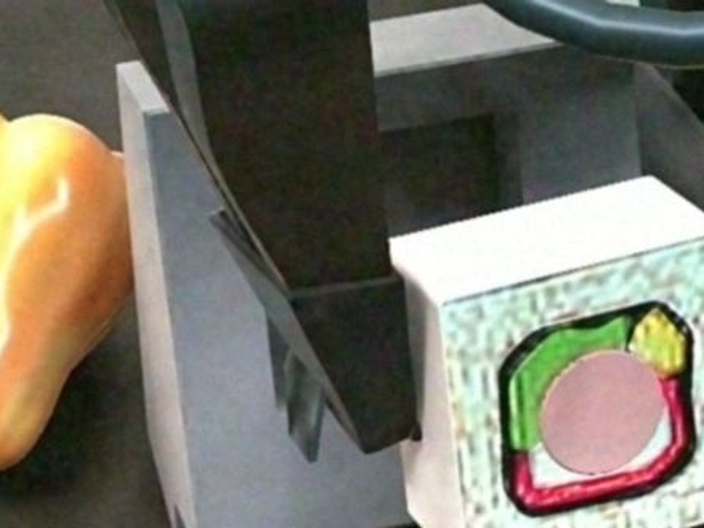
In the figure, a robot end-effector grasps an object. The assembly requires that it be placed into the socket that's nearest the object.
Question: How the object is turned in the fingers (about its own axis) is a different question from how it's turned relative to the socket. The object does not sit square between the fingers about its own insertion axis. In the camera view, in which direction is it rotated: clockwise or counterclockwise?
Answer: Clockwise
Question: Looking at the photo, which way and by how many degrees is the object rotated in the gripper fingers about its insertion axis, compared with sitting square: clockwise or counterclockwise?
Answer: clockwise, 2°
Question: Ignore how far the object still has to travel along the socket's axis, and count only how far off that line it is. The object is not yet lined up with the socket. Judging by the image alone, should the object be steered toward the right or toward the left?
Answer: Toward the left
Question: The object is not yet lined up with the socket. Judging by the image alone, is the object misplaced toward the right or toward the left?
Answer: Toward the right
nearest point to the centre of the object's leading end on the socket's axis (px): (505, 415)
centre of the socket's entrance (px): (395, 263)
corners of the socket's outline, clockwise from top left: (247, 154), (516, 108), (535, 366), (277, 414)
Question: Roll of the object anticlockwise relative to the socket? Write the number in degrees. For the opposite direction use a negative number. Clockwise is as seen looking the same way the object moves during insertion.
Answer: 1
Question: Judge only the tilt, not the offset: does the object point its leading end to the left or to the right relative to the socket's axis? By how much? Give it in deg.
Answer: left, 6 degrees
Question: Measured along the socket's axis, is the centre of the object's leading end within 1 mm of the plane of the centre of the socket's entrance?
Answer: no
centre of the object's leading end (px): (528, 345)
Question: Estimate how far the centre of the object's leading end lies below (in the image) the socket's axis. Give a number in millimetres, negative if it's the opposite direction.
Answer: -9.2
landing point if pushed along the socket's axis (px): (414, 201)
